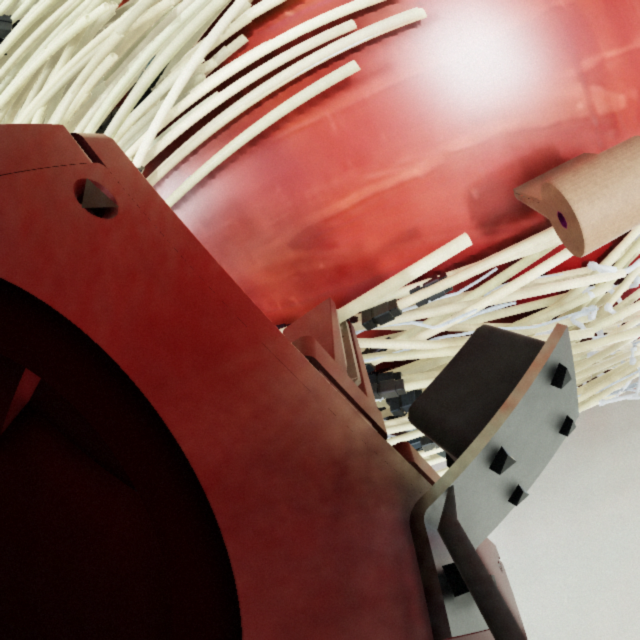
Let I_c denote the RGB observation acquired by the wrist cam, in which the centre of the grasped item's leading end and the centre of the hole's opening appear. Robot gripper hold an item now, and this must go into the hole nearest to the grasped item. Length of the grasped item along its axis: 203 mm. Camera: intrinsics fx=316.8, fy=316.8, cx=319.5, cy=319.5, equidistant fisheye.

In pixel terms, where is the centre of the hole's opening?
[562, 219]

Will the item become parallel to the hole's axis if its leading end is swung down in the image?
Yes

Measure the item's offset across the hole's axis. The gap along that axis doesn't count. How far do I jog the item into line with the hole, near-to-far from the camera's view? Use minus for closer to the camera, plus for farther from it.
-3.7 mm

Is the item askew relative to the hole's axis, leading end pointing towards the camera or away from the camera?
Away

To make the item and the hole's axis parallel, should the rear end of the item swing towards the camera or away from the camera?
Away

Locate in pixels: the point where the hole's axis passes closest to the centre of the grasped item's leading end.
[481, 262]

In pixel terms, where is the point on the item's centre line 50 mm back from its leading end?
[356, 306]

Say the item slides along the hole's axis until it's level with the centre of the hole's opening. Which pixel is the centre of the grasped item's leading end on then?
[547, 197]

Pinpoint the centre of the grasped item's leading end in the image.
[468, 238]
